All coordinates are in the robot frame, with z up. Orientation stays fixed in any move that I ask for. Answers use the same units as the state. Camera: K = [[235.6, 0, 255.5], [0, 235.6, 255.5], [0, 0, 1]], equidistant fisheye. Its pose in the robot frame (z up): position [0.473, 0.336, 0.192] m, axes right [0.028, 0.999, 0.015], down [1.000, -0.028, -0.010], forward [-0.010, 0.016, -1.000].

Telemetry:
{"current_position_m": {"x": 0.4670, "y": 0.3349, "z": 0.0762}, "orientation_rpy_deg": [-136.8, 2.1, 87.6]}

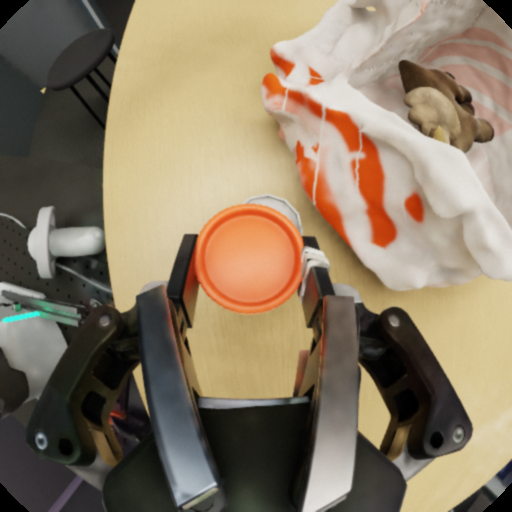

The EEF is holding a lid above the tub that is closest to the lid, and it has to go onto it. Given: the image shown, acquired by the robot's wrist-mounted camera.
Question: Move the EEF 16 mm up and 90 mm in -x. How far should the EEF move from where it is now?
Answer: {"x": -0.0900, "y": 0.0000, "z": 0.0160}

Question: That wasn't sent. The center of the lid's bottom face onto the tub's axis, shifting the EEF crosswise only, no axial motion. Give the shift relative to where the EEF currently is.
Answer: {"x": -0.0181, "y": 0.0103, "z": 0.0000}
